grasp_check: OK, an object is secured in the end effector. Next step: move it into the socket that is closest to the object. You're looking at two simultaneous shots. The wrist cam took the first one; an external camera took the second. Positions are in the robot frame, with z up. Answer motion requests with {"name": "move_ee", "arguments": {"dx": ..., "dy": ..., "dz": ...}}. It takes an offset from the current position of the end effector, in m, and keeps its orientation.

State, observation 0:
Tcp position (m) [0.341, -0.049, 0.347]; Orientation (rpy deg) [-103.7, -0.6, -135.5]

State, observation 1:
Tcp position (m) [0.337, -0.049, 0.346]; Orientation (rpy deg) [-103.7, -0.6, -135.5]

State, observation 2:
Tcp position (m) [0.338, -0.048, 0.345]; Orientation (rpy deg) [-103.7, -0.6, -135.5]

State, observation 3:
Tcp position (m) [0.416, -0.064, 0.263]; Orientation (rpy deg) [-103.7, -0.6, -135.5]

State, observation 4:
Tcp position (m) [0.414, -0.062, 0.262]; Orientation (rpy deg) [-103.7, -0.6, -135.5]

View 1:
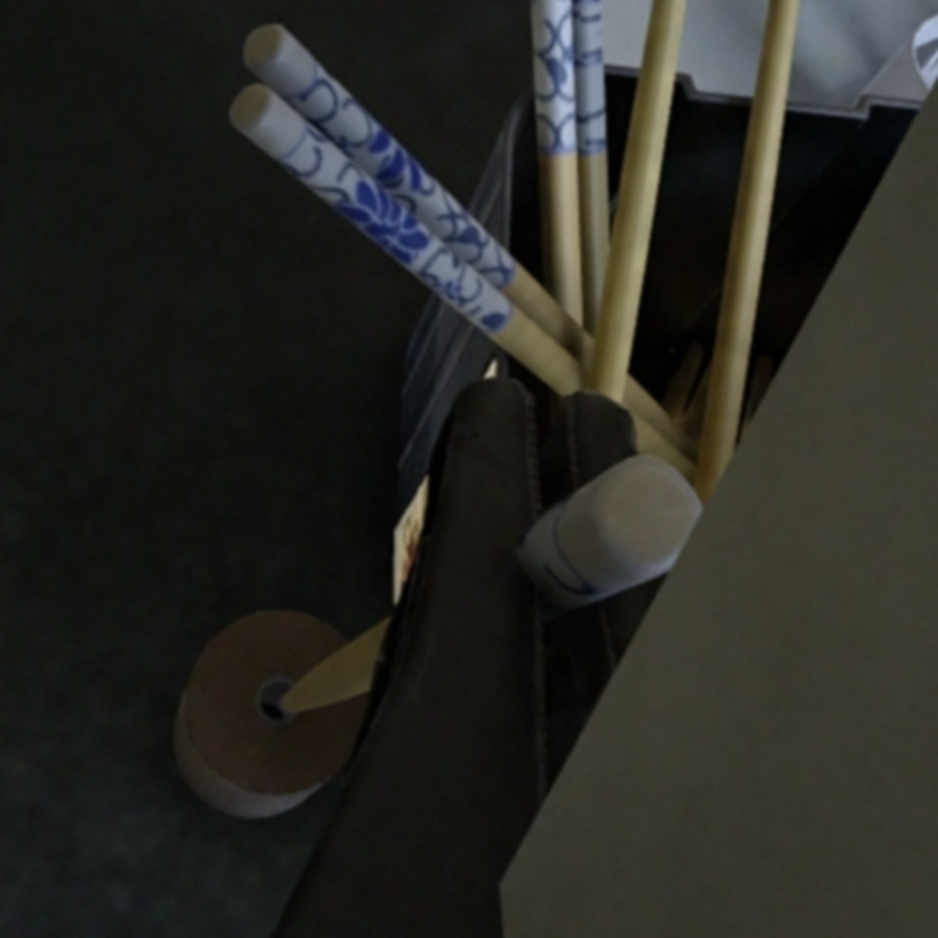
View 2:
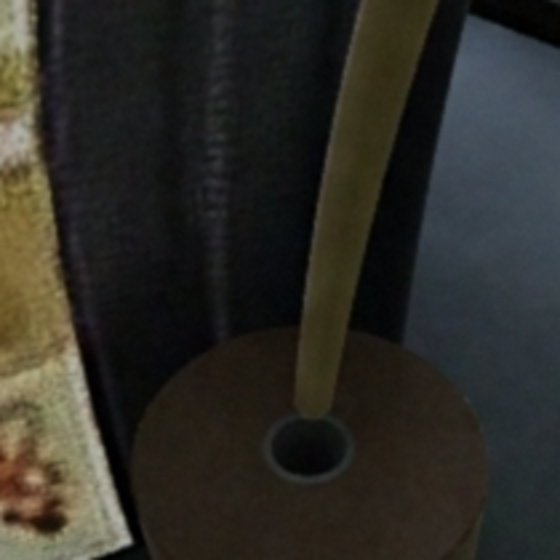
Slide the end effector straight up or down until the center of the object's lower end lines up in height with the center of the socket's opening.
{"name": "move_ee", "arguments": {"dx": 0.000, "dy": 0.000, "dz": -0.003}}
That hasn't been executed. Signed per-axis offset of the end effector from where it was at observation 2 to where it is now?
[0.076, -0.014, -0.083]
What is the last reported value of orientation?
[-103.7, -0.6, -135.5]
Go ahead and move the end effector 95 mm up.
{"name": "move_ee", "arguments": {"dx": 0.000, "dy": 0.000, "dz": 0.095}}
